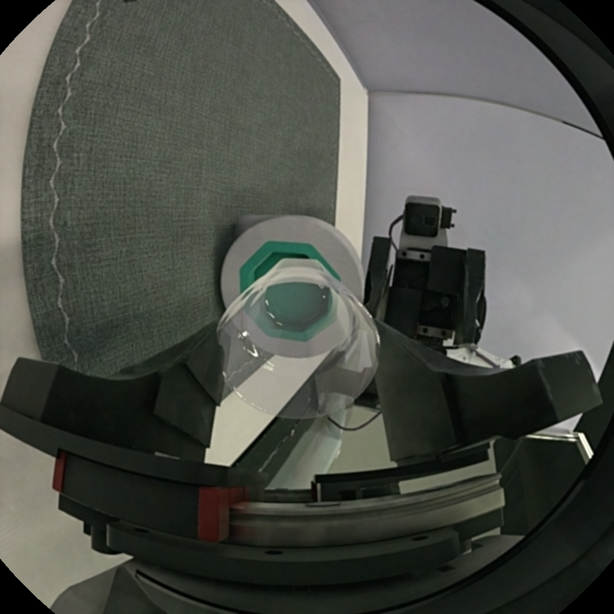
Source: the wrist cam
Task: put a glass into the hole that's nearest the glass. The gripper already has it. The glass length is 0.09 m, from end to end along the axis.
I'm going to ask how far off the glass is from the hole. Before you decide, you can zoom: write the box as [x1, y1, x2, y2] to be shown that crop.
[140, 190, 390, 440]
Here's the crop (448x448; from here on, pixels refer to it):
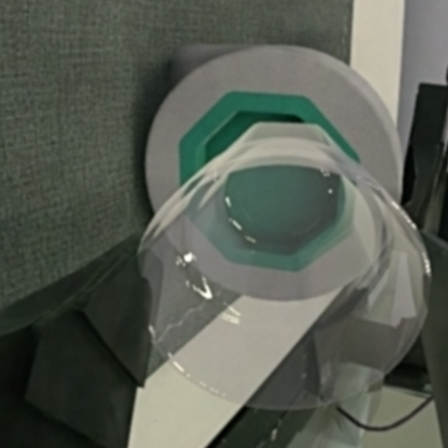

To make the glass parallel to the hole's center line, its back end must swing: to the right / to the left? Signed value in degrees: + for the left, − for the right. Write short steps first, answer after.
Leading end at (284, 192)
50 mm back along its center line: (283, 241)
If it were straight, that would be at (251, 239)
The difference has a component of 31.3 px to the right
At about 2.8 px/mm, that's 31.3 / 2.8 = 11.2 mm
Its back end leans asin(11.2 / 50) = 13° that way, so its leading end points to the left
Answer: 13

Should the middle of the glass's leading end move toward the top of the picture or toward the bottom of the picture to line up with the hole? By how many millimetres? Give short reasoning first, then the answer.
Leading end at (284, 192), hole at (264, 185)
Gap along the axis ≈ 6.8 mm
Pushed straight in, it lands at (288, 187)
Its miss has a component of 0.1 px toward the bottom of the picture
Scale that way ≈ 2.08 px/mm
Offset = 0.1 / 2.08 = 0.0 mm
Answer: 0.0 mm

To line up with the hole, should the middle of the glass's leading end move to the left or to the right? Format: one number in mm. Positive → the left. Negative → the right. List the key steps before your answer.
Leading end at (284, 192), hole at (264, 185)
Gap along the axis ≈ 6.8 mm
Pushed straight in, it lands at (288, 187)
Its miss has a component of 23.9 px to the right
Scale that way ≈ 2.14 px/mm
Offset = 23.9 / 2.14 = 11.2 mm
Answer: 11.2

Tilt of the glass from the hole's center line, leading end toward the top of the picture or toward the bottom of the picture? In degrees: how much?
0°
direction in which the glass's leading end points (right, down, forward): [-0.02, -0.37, 0.93]
